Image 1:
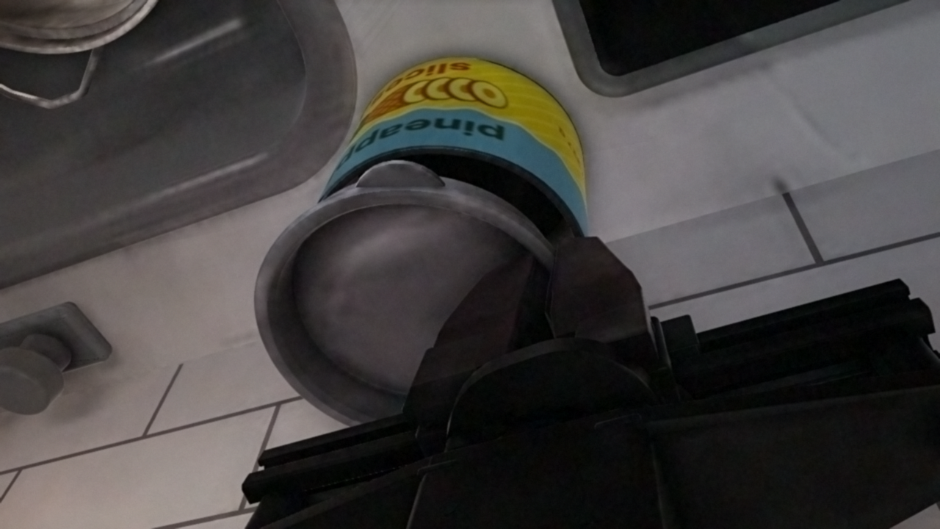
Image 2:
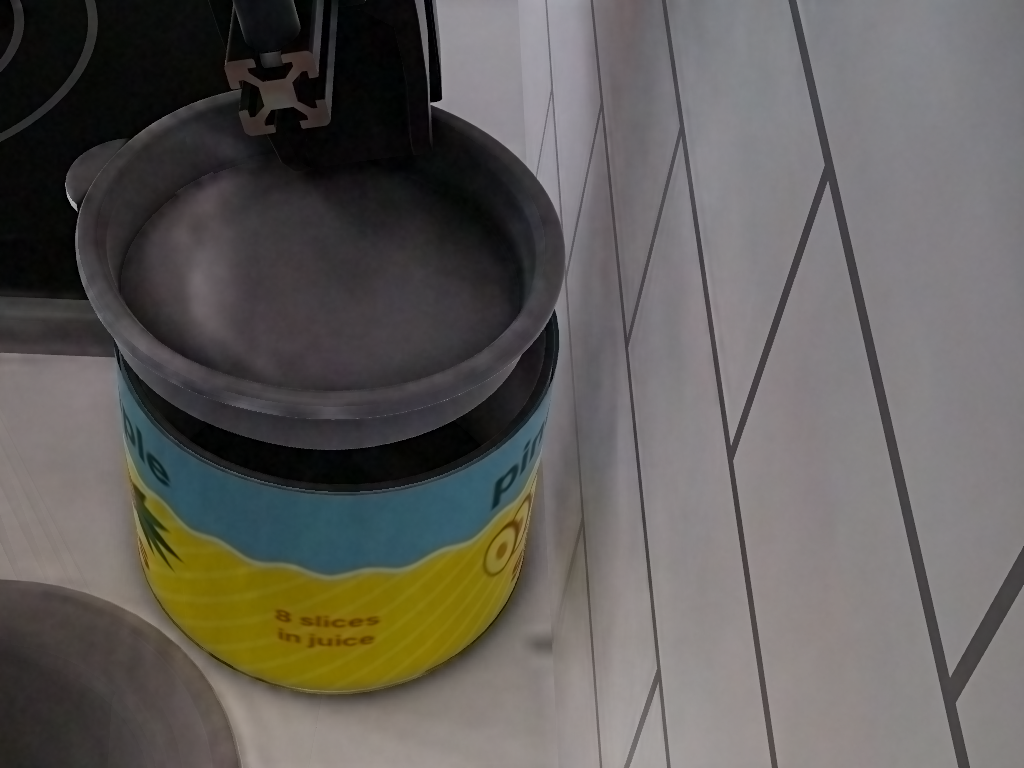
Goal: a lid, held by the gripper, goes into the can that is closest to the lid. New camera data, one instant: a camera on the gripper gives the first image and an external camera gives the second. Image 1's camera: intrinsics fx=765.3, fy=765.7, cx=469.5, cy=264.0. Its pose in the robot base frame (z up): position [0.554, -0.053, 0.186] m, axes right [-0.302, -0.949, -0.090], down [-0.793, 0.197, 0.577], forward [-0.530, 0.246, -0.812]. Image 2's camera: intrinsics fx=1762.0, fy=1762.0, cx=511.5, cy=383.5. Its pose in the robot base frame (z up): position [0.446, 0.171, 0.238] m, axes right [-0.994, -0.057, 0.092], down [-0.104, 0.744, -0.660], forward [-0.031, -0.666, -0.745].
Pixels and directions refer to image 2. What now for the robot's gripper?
Move the lid 2.5 mm right and 2.9 mm to the far side. Then push it straight in.

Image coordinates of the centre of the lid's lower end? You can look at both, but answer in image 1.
[422, 296]

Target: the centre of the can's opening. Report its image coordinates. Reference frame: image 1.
[445, 276]

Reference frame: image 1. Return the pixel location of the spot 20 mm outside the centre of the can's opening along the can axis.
[433, 334]

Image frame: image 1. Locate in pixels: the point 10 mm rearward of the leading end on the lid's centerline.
[417, 326]

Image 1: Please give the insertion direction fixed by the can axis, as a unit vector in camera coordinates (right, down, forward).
[0.09, -0.58, 0.81]

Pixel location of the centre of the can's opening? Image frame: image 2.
[339, 323]

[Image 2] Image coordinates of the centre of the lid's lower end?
[322, 294]

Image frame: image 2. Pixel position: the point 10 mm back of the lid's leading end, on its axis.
[324, 241]

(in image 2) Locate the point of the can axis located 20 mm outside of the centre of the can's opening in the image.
[341, 223]

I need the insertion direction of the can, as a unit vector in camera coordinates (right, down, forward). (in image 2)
[-0.09, 0.66, 0.75]

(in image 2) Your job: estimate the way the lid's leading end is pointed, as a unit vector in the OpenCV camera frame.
[-0.10, 0.68, 0.73]

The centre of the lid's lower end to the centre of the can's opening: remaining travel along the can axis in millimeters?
9.1 mm

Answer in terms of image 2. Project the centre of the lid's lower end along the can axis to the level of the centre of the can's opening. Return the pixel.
[321, 337]

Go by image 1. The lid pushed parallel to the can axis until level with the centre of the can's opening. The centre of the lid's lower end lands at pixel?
[428, 271]

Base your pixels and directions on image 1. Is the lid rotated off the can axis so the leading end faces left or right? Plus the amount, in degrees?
2° left

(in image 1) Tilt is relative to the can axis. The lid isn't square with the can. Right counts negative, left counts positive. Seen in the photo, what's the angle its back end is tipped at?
-2°

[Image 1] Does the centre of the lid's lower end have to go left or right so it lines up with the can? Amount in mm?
3.8 mm right

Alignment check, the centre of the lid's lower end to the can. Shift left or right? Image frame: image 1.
Right
